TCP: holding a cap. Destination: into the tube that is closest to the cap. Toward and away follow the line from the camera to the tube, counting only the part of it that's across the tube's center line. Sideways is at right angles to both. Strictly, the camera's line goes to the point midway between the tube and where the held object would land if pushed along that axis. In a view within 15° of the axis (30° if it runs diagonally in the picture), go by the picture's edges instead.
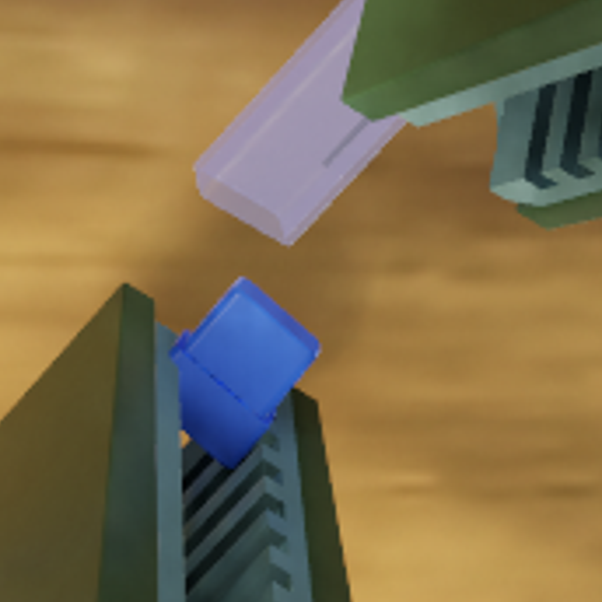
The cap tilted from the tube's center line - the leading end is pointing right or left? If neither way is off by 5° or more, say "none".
none

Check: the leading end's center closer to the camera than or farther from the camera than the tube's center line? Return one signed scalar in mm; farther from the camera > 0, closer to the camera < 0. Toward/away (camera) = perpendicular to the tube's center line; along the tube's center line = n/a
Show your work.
Leading end at [279, 314], tube at [241, 205]
Gap along the axis ≈ 3.3 mm
Pushed straight in, it lands at [304, 288]
Its miss has a component of 14.3 px closer to the camera
Scale that way ≈ 4.82 px/mm
Offset = 14.3 / 4.82 = 3.0 mm
=> -3.0

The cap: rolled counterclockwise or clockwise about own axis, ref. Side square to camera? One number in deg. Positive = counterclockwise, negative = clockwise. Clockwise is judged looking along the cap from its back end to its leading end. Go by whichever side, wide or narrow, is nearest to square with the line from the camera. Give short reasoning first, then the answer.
Across its leading end, its midline runs from [238, 278] to [321, 350]
Square to the camera, that would run from [239, 277] to [320, 352]
So it's rolled about 5° clockwise
=> -5

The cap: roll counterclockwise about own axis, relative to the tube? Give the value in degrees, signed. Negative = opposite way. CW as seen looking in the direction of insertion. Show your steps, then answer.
Across its leading end, its midline runs from [238, 278] to [321, 350]
Matched to the tube, that would run from [238, 291] to [319, 337]
So it's rolled about 29° counterclockwise
=> 29

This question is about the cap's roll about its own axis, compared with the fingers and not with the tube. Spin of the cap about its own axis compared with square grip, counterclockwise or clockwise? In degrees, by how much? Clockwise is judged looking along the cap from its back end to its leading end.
21° counterclockwise

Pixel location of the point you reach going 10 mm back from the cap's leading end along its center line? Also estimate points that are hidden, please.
[208, 399]

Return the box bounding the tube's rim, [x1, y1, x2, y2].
[197, 168, 285, 242]

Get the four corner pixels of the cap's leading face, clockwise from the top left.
[242, 272], [324, 343], [318, 357], [234, 285]

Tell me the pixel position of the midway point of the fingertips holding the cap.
[141, 440]

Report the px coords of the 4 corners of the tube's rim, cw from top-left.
[197, 168], [279, 215], [285, 242], [203, 195]

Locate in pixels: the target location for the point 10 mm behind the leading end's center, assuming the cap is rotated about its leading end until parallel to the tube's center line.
[206, 392]
